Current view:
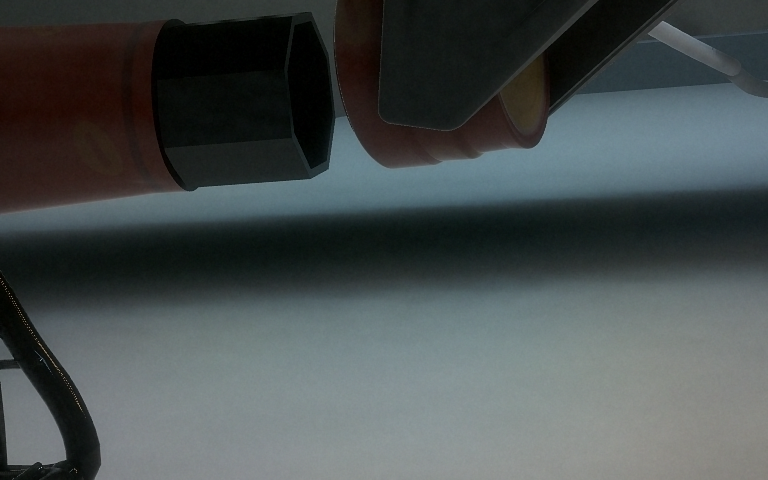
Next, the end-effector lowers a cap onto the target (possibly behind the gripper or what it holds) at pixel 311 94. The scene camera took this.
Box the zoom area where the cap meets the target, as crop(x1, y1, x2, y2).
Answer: crop(230, 0, 520, 290)
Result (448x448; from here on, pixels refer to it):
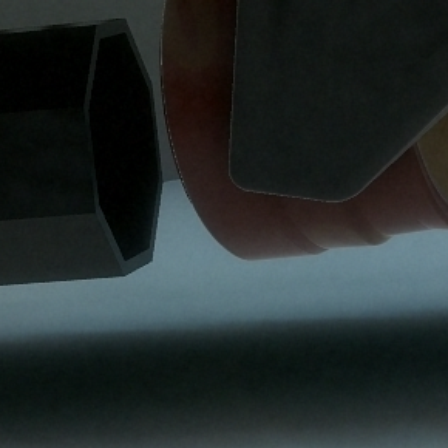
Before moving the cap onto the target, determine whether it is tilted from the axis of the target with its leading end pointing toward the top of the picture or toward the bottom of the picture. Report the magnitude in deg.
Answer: Down, 3 degrees
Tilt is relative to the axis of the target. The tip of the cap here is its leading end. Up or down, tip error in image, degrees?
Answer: Down 3°
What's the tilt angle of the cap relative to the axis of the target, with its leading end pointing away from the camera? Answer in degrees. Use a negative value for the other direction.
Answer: 7
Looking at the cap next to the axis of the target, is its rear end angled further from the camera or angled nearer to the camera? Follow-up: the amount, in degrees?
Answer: Nearer, 7 degrees
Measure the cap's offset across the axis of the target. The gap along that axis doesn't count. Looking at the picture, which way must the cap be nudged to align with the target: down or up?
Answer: Down
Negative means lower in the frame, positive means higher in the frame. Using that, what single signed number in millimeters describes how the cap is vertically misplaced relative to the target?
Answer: +3.2 mm
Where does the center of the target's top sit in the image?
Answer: (125, 145)
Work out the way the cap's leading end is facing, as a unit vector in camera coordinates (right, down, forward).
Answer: [-0.93, 0.11, 0.36]
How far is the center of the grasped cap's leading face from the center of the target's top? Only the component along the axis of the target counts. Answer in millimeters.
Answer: 9.1 mm
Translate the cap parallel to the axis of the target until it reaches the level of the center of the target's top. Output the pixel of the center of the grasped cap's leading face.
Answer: (127, 113)
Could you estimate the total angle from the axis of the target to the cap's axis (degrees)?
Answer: 7 degrees
